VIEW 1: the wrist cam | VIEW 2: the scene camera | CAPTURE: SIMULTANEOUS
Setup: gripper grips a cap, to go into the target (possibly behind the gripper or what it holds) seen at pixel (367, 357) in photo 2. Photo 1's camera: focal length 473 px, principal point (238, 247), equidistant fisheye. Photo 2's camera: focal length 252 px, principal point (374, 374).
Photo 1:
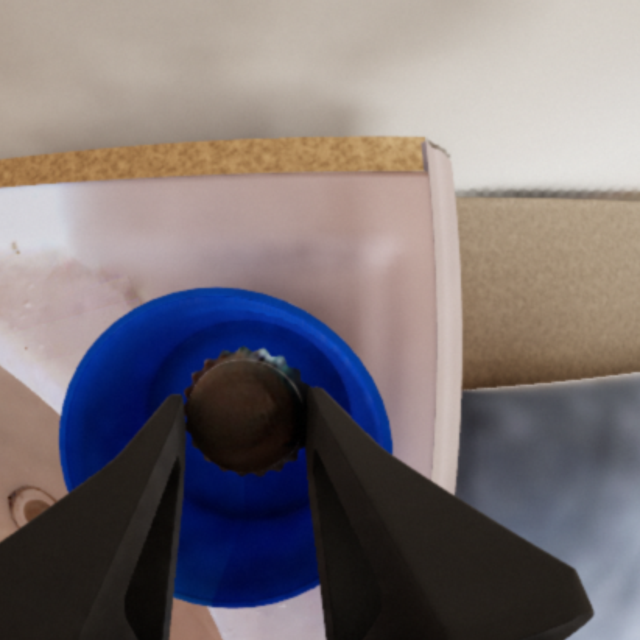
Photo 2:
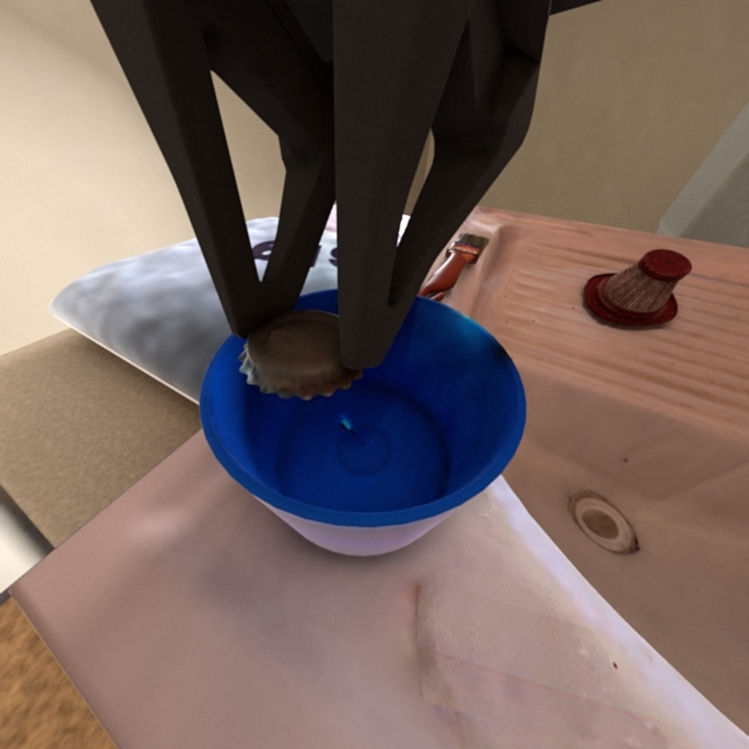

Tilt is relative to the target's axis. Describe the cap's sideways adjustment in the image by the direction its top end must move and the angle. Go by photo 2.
Left, 3.7°
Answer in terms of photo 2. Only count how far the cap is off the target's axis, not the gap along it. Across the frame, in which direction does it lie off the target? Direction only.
left
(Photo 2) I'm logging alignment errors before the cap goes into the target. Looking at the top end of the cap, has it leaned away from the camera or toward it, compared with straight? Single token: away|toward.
away
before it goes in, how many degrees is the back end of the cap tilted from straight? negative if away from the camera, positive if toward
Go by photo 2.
-2.3°
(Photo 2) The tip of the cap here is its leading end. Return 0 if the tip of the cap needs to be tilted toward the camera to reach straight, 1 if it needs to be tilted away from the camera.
1
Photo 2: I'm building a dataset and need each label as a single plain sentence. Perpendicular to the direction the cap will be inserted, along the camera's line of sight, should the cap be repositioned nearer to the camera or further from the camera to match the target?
It should be repositioned further from the camera.
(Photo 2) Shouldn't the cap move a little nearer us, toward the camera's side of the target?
No
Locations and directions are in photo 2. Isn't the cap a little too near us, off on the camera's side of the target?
Yes
